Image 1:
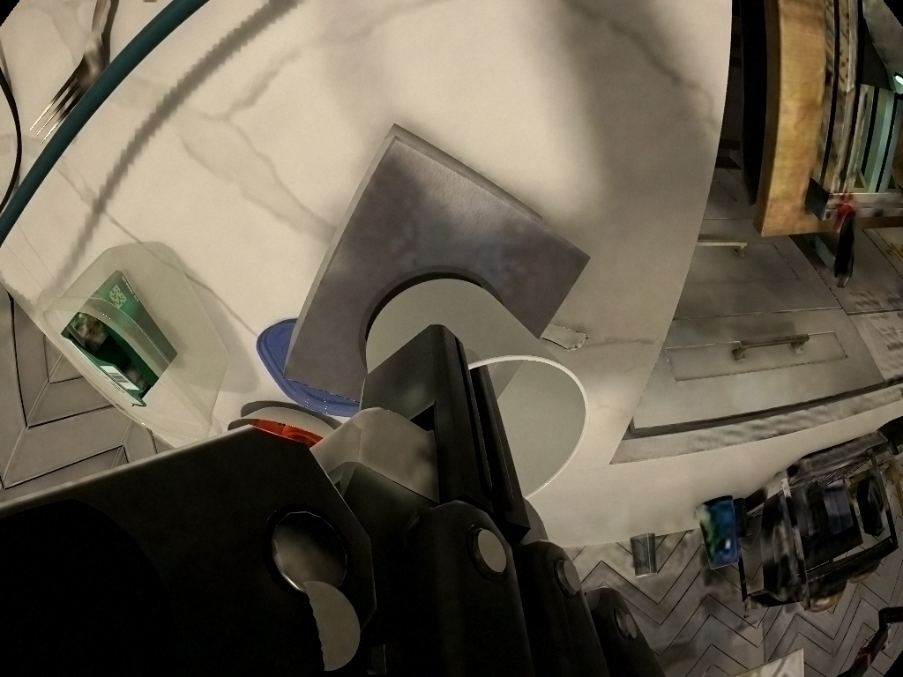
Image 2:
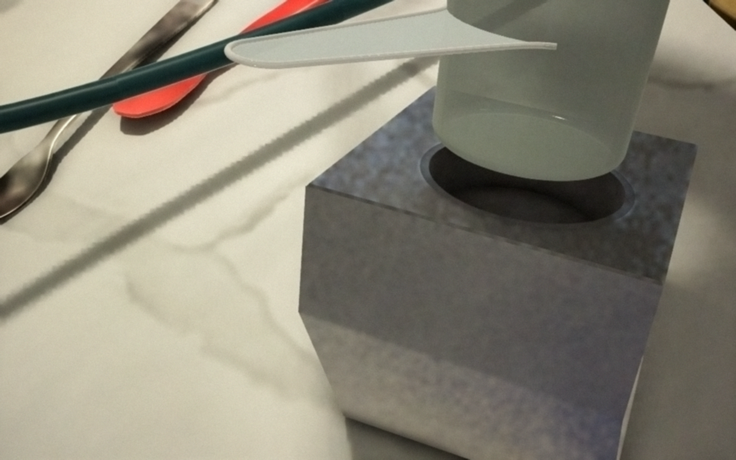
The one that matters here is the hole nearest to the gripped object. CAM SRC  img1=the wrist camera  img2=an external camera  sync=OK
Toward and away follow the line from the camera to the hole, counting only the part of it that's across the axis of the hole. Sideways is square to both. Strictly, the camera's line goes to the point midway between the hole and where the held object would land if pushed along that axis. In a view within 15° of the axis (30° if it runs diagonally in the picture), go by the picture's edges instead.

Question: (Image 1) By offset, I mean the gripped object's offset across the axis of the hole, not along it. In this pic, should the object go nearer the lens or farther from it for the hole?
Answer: Farther
